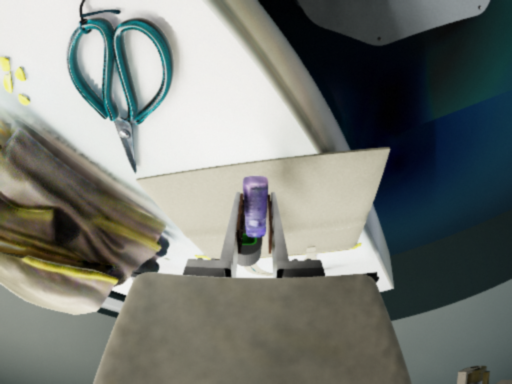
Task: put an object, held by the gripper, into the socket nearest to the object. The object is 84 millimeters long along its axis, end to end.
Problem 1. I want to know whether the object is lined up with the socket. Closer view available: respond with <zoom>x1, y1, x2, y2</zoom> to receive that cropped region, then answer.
<zoom>210, 160, 310, 260</zoom>
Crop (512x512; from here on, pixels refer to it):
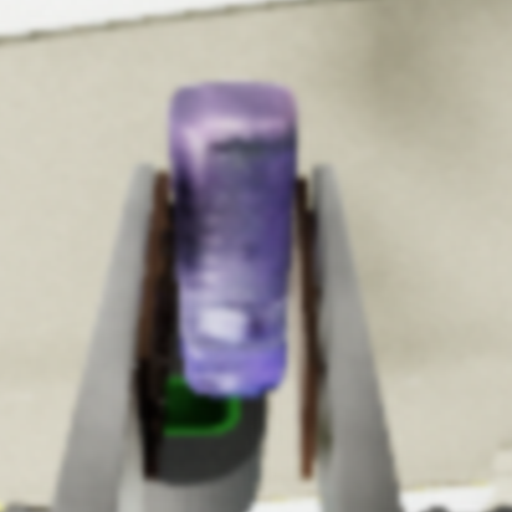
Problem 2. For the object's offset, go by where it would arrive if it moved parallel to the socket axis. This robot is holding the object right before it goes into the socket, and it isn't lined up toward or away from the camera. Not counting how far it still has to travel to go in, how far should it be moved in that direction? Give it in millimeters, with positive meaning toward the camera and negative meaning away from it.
-5.4 mm
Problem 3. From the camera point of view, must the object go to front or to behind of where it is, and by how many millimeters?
To behind, 5.4 mm
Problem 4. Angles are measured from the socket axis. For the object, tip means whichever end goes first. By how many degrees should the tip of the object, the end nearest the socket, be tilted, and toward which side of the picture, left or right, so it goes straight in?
1.8° to the left
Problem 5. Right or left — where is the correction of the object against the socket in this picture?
Left
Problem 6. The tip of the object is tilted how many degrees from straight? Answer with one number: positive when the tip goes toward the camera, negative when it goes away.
+4.3°
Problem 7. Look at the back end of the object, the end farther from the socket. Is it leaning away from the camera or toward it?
Away
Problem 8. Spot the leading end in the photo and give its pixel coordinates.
[235, 377]
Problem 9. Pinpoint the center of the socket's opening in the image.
[181, 405]
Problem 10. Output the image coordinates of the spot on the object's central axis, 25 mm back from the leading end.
[234, 311]
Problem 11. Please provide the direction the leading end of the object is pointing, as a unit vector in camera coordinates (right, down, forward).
[0.01, 0.65, 0.76]
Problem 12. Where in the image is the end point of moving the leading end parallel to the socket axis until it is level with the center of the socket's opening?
[232, 427]
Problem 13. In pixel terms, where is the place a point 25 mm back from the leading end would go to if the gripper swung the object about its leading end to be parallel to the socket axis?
[238, 319]
